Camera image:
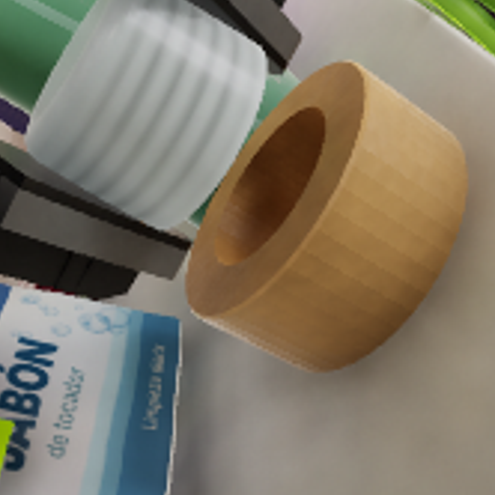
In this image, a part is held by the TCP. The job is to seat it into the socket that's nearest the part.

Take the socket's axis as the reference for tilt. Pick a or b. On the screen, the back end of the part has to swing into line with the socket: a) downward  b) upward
b

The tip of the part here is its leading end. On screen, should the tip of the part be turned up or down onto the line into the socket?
down

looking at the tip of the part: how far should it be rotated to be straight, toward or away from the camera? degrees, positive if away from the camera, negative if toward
-6°

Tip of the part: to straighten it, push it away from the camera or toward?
Toward

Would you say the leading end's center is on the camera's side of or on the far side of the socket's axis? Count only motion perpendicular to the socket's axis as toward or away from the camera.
camera's side

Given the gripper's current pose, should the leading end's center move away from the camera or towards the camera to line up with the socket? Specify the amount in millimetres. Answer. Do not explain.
away, 13.7 mm

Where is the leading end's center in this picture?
[204, 135]

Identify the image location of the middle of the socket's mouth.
[267, 183]

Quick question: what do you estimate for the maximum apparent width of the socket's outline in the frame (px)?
183 px

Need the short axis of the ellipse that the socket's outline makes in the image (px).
62 px

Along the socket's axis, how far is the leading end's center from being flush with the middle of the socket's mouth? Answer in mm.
17.0 mm

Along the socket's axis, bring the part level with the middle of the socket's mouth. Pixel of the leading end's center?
[296, 194]

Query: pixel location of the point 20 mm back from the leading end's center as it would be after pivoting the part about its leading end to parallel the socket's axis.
[87, 59]

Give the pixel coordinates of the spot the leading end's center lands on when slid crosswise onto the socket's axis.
[185, 131]

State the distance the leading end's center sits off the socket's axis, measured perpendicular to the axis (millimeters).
13.8 mm
